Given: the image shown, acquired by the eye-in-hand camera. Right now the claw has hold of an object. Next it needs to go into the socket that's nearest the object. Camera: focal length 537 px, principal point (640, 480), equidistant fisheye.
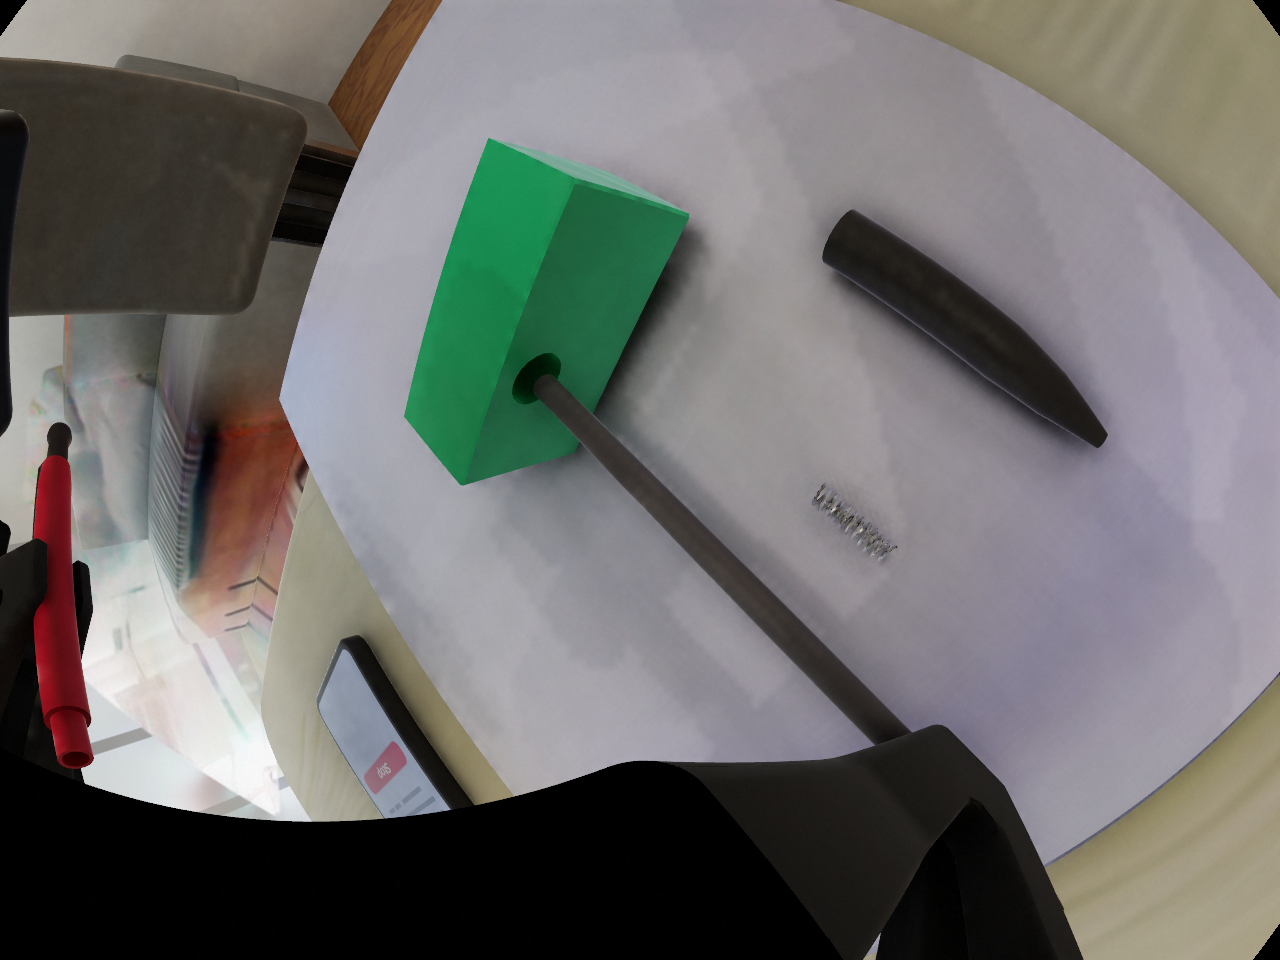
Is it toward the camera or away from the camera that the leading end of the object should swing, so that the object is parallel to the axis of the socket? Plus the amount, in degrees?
Toward, 7°

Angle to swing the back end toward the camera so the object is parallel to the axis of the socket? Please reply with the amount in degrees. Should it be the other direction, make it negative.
-7
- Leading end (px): (544, 385)
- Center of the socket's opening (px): (537, 379)
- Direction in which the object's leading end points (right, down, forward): [-0.63, -0.64, 0.44]
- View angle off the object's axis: 49°
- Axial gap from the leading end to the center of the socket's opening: 1.4 mm
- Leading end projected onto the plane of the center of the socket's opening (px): (539, 380)
